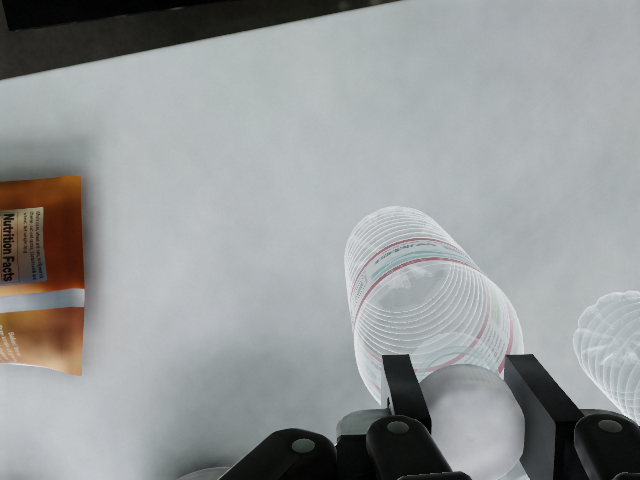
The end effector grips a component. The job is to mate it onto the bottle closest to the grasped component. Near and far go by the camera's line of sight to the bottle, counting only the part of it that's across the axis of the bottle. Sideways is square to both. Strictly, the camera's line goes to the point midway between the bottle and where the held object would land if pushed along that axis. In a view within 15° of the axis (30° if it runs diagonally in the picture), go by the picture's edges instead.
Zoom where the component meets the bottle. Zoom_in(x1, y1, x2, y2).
zoom_in(290, 130, 640, 480)
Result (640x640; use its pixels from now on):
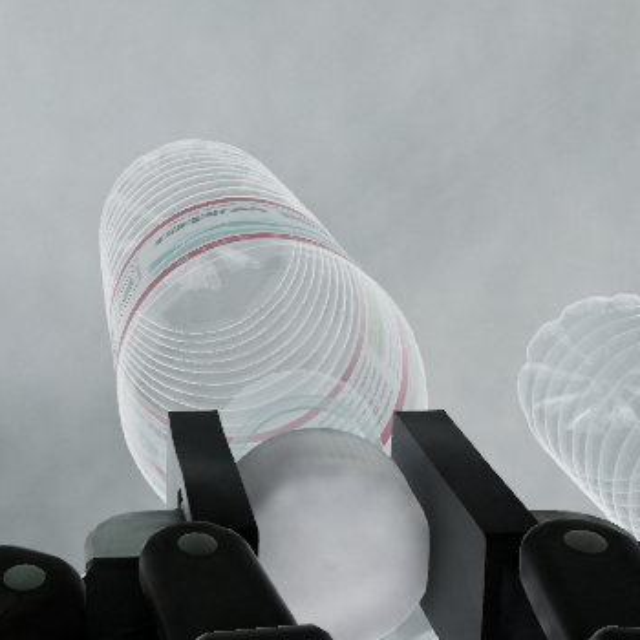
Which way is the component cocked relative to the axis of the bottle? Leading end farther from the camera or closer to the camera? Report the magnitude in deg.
1 degree farther
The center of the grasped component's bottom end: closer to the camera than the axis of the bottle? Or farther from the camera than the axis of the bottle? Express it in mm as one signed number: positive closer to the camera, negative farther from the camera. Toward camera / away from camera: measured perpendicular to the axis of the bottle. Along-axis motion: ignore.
15.5
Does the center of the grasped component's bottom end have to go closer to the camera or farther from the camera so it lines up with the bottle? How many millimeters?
15.5 mm farther
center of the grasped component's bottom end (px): [312, 521]
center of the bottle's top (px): [306, 473]
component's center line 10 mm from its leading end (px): [329, 558]
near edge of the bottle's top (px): [275, 404]
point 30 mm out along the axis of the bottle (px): [349, 565]
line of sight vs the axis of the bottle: 29 degrees
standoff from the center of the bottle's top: 40.8 mm
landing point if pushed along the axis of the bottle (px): [260, 403]
